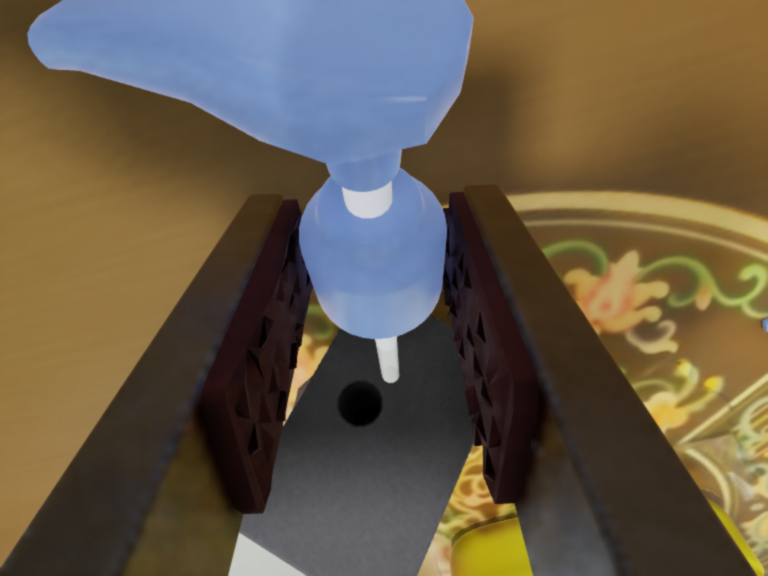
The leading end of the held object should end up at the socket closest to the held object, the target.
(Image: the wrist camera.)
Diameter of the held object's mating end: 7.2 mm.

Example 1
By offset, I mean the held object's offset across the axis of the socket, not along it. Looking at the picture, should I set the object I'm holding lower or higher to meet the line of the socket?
lower
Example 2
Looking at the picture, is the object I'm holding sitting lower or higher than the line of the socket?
higher
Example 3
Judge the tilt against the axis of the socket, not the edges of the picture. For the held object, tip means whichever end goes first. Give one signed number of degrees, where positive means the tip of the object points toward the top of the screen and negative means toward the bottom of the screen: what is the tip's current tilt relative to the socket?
-2
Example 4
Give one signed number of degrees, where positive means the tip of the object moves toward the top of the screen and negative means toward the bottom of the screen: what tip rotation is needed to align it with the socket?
2
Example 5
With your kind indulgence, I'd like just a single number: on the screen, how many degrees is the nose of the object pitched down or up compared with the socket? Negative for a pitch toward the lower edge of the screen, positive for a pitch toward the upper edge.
-2°
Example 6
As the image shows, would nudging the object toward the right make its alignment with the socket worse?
Yes
